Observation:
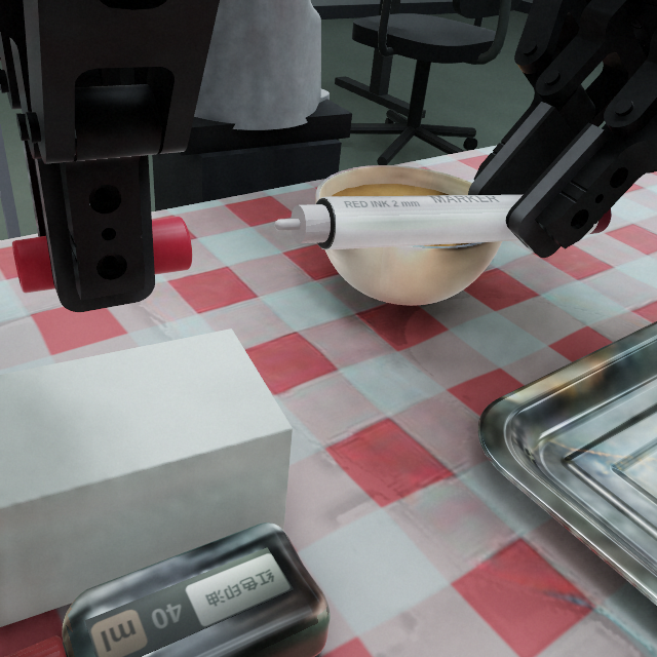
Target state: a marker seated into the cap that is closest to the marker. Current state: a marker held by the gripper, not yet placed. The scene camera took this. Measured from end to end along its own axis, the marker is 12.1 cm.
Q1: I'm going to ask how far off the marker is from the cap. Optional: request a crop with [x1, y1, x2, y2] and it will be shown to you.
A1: [120, 90, 410, 380]
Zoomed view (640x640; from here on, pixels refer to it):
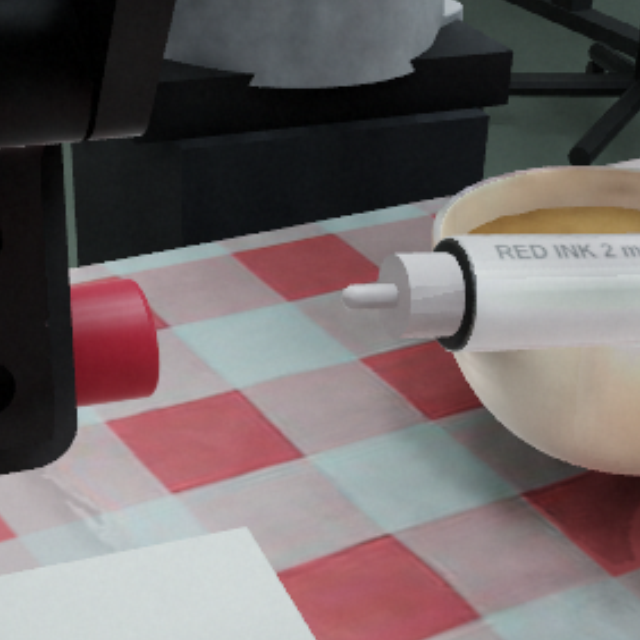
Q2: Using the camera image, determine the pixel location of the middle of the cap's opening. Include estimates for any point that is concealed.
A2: (142, 337)
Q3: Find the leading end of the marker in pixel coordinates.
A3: (342, 298)
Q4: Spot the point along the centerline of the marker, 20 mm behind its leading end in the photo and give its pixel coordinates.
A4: (487, 293)
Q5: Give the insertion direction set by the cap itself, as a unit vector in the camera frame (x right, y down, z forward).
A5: [-0.88, 0.19, -0.43]
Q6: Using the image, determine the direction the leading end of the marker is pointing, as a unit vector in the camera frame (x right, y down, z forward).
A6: [-0.90, 0.09, -0.43]
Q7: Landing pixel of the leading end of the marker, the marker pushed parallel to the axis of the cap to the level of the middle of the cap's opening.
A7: (148, 325)
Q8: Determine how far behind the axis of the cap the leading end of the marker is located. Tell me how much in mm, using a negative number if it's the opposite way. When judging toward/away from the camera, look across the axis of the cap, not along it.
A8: -3.4
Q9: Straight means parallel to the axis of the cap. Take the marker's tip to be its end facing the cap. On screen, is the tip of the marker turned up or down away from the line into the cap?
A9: up
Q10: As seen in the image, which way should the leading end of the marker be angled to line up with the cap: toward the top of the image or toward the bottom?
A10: bottom
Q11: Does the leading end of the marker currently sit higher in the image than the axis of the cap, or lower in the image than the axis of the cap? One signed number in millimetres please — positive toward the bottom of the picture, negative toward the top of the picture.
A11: -1.3
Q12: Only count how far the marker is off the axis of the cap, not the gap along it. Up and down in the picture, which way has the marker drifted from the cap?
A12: Up
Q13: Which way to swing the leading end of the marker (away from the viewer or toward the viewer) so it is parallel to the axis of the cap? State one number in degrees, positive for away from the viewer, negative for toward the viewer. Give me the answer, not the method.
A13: -0.6
